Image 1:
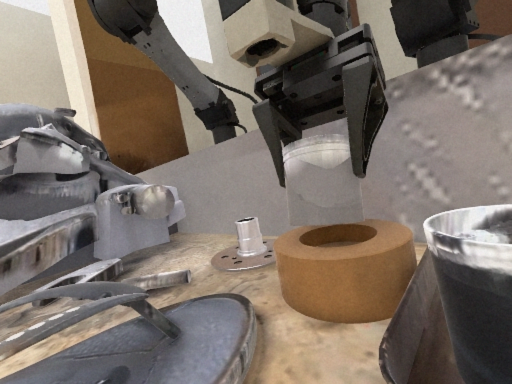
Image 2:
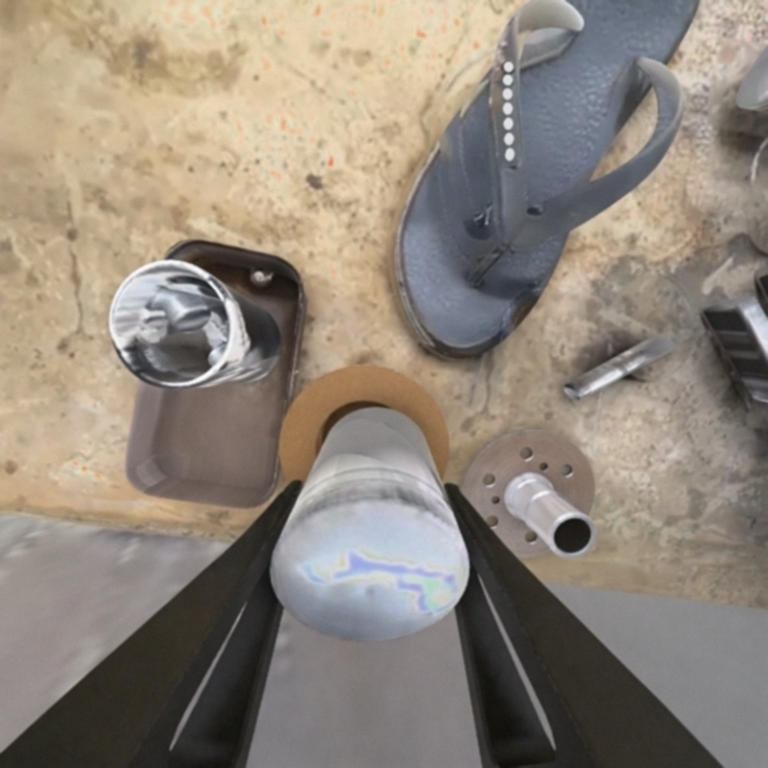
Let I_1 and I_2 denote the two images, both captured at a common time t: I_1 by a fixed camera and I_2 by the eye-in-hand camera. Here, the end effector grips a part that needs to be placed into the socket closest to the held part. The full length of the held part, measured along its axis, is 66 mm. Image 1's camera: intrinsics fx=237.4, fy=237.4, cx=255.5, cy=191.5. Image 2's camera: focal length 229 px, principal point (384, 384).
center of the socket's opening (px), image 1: (336, 234)
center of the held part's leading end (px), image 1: (325, 223)
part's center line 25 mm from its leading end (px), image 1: (322, 192)
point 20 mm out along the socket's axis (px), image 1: (332, 209)
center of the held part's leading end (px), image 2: (375, 456)
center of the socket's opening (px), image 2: (364, 450)
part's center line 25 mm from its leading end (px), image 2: (375, 490)
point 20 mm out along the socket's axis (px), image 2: (362, 466)
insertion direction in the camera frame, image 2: [-0.02, -0.10, 0.99]
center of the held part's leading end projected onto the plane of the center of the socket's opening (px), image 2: (376, 449)
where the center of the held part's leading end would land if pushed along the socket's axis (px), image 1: (327, 234)

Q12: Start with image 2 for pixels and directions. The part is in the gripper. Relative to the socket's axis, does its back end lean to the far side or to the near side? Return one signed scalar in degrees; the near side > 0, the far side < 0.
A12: -11

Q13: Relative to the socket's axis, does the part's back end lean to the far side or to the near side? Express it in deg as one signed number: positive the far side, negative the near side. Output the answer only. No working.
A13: 11

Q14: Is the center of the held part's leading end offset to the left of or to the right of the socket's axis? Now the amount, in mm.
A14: 6.7 mm right

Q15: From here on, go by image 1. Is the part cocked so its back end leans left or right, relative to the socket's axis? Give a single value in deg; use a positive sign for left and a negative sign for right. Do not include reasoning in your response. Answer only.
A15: -3
